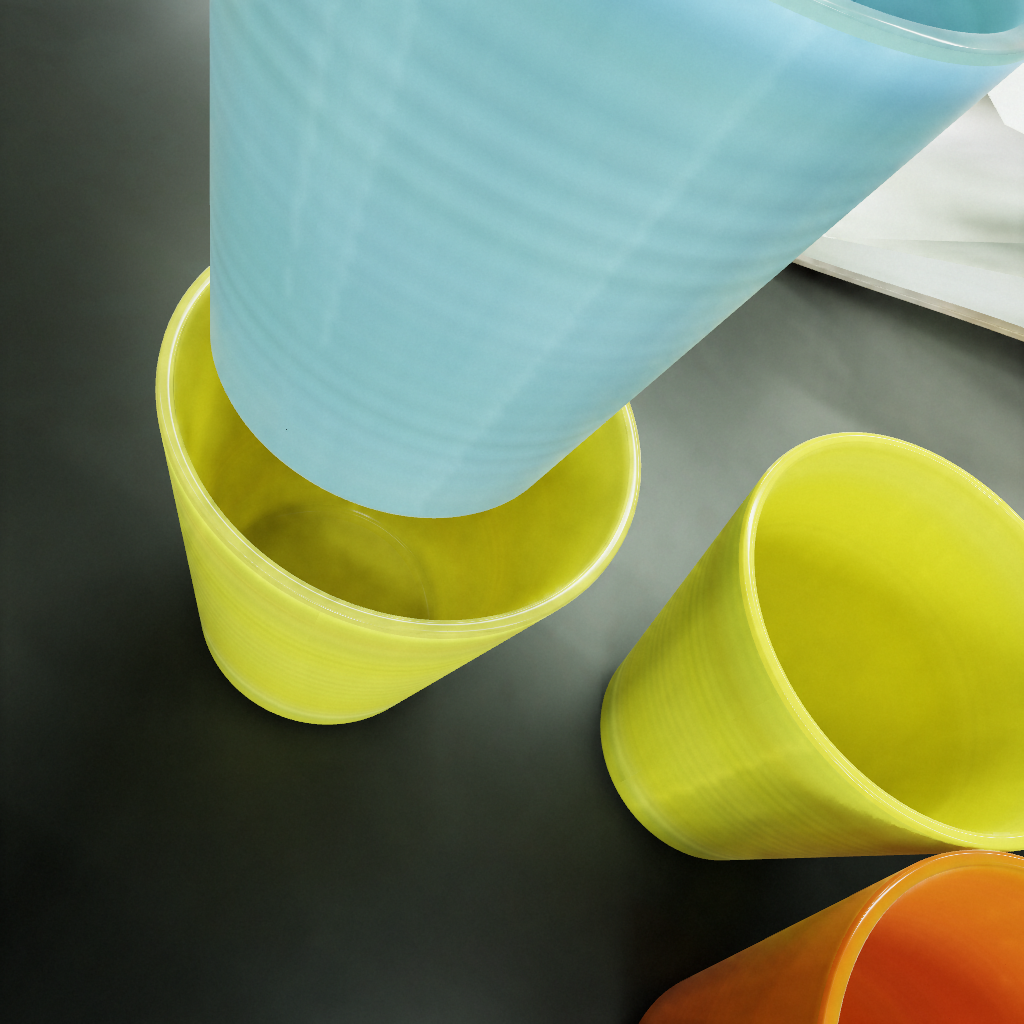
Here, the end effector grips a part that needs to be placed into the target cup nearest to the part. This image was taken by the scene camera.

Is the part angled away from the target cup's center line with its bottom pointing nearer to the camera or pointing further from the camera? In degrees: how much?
Nearer, 4.2 degrees
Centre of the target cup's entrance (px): (420, 402)
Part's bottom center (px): (396, 367)
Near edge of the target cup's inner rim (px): (337, 598)
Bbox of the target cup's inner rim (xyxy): [176, 225, 629, 616]
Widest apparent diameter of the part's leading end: 368 px
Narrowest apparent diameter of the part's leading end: 262 px
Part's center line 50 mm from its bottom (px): (533, 81)
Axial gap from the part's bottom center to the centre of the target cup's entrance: 5.3 mm
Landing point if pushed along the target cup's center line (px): (387, 387)
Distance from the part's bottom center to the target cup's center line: 5.5 mm
